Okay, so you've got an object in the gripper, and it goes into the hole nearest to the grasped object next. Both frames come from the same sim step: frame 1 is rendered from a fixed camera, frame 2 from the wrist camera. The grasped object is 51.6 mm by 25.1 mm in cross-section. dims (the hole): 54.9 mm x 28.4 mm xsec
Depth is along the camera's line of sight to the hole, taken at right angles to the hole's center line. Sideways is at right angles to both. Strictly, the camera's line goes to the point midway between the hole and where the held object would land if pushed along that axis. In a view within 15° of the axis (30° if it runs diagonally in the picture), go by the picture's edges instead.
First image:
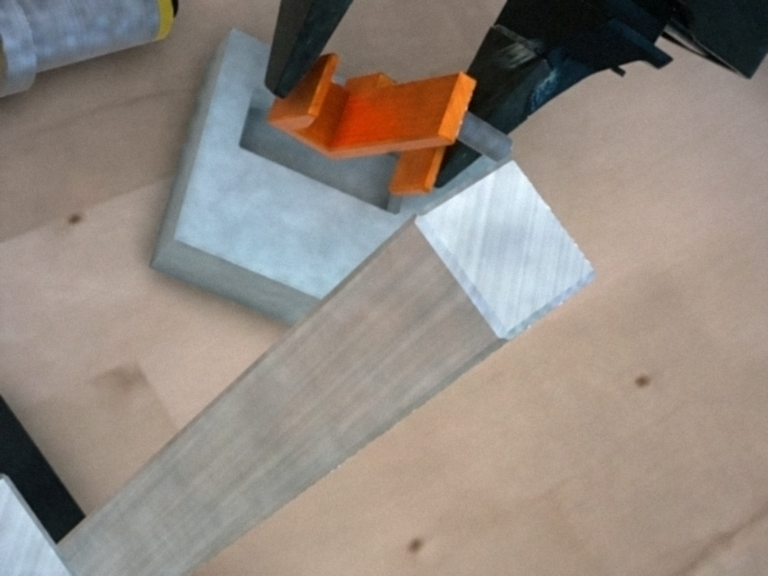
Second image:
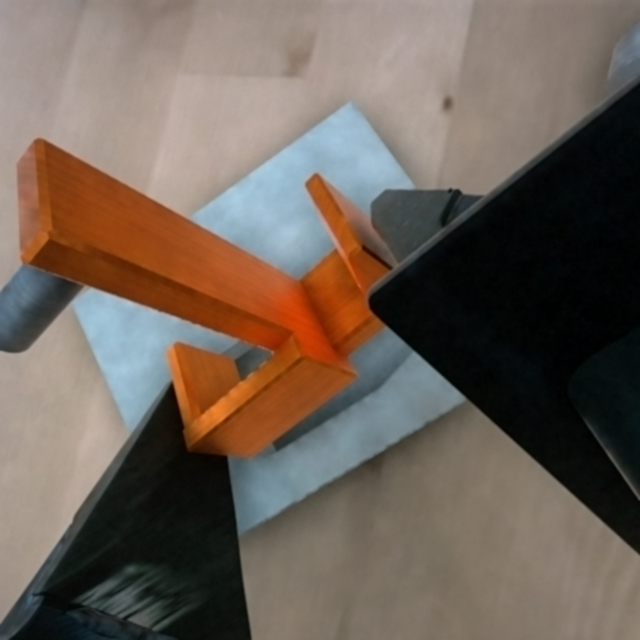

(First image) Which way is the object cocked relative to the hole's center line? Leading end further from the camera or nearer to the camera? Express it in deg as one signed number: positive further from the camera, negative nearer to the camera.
12
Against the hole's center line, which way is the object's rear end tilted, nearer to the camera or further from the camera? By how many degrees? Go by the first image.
Nearer, 12°
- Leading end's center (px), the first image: (347, 123)
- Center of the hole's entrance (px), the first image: (328, 144)
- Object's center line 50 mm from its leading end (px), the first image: (445, 107)
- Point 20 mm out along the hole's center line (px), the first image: (357, 113)
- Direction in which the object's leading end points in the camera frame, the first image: [-0.56, 0.01, 0.83]
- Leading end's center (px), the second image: (315, 345)
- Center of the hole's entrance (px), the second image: (328, 349)
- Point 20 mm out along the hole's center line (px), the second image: (305, 339)
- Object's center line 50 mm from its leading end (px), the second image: (100, 257)
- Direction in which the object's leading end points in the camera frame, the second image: [0.58, 0.28, 0.76]
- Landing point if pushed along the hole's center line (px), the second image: (329, 351)
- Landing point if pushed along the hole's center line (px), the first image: (328, 143)
